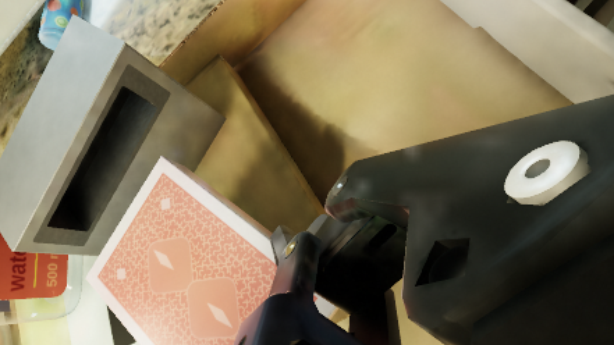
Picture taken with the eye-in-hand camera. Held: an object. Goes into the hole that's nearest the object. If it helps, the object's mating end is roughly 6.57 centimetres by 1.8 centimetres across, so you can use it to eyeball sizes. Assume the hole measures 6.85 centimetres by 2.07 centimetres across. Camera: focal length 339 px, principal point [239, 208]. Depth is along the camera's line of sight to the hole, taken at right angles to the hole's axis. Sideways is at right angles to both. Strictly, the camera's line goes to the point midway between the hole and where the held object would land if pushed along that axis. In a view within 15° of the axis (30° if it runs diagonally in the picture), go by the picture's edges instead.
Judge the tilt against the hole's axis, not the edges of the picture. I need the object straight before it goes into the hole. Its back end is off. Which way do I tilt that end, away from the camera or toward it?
Toward the camera.
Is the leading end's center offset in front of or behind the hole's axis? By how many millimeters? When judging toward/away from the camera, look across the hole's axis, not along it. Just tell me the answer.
20.2 mm behind
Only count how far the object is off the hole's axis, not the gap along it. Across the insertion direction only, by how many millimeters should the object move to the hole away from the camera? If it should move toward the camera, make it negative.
-20.2 mm
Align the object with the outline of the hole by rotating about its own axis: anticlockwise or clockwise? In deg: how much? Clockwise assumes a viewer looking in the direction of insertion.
2 deg anticlockwise
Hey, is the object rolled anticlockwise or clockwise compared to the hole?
Clockwise
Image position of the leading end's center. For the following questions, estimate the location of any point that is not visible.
[135, 220]
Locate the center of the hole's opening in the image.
[103, 165]
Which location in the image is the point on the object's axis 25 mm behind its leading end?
[169, 253]
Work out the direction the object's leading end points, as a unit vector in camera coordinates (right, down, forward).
[-0.72, -0.55, 0.43]
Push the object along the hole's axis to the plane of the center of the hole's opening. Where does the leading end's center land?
[115, 200]
